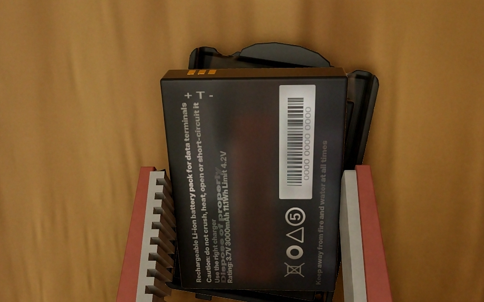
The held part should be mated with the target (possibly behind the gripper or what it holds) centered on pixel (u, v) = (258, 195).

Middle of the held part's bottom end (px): [256, 178]
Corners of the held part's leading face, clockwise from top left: [167, 68], [343, 66], [332, 271], [186, 268]
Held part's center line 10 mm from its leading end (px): [255, 194]
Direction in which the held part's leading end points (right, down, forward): [0.07, -0.41, 0.91]
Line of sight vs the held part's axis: 27.7 degrees
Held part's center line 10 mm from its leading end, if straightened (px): [255, 189]
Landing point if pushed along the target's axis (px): [257, 172]
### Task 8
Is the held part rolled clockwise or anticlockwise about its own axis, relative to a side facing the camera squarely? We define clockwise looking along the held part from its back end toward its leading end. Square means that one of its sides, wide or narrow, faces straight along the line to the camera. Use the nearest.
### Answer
Anticlockwise
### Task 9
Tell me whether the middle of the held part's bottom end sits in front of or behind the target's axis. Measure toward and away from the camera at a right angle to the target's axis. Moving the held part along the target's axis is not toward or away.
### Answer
In front
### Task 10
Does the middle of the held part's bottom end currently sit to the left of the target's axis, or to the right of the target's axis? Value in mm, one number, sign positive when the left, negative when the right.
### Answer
1.4
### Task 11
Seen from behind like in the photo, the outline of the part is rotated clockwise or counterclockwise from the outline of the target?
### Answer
counterclockwise
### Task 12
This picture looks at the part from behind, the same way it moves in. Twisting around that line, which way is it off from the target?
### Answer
Counterclockwise.
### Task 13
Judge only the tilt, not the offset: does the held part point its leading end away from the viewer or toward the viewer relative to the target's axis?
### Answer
Toward
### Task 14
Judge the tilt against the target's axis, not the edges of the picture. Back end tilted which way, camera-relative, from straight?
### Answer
Away from the camera.
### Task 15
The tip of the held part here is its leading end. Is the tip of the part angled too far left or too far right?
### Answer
Too far left
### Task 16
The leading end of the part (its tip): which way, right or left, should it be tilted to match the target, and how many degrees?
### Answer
Right, 2.0°
